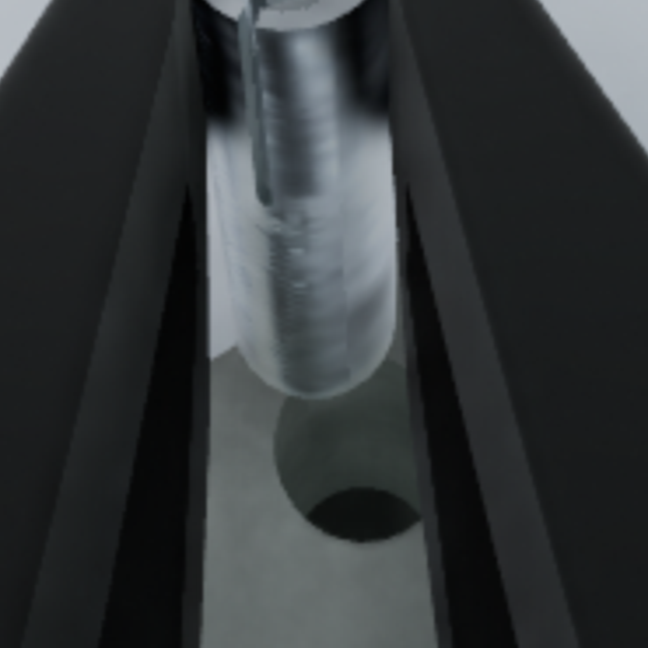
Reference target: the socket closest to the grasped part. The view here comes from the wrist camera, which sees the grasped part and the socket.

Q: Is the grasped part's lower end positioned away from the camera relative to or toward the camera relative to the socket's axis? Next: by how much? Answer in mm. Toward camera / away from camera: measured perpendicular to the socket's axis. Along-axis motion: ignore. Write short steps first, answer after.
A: Leading end at (313, 312), socket at (361, 445)
Gap along the axis ≈ 14.3 mm
Pushed straight in, it lands at (319, 393)
Its miss has a component of 53.2 px away from the camera
Scale that way ≈ 15.63 px/mm
Offset = 53.2 / 15.63 = 3.4 mm
So: Away, 3.4 mm
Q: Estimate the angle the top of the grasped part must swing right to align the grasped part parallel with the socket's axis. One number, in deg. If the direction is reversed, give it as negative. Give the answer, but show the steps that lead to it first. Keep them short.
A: Leading end at (313, 312)
30 mm back along its center line: (297, 93)
If it were straight, that would be at (300, 93)
The difference has a component of 2.5 px left
At about 18.72 px/mm, that's 2.5 / 18.72 = 0.1 mm
Its top leans asin(0.1 / 30) = 0° that way
So: 0
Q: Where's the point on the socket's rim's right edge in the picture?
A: (450, 442)
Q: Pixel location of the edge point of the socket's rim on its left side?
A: (273, 448)
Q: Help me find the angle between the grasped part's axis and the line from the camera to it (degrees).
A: 21°
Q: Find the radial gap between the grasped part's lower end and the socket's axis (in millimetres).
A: 4.4 mm
